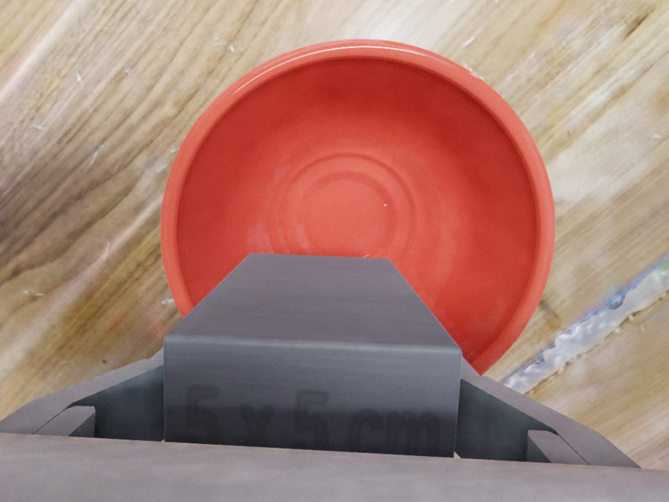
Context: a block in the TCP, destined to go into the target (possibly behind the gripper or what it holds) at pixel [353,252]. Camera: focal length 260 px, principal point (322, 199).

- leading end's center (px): (316, 322)
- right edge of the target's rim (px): (543, 245)
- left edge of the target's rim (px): (172, 258)
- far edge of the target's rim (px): (358, 410)
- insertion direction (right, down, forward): [0.03, -0.16, 0.99]
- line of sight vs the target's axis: 21°
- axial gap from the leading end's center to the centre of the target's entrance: 11 mm
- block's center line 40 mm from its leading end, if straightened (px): (308, 428)
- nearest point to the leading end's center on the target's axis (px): (355, 262)
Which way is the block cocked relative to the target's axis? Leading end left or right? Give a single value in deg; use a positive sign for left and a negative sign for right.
1
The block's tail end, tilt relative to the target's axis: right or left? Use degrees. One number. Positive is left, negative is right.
-1
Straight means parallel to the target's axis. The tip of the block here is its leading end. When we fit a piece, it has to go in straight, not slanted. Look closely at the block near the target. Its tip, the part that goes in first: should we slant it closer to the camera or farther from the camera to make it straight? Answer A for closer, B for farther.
A
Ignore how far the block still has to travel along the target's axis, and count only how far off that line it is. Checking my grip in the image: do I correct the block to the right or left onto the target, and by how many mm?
Right, 16 mm
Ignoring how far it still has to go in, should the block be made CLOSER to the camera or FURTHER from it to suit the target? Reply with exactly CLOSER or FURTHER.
CLOSER
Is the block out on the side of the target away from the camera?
Yes
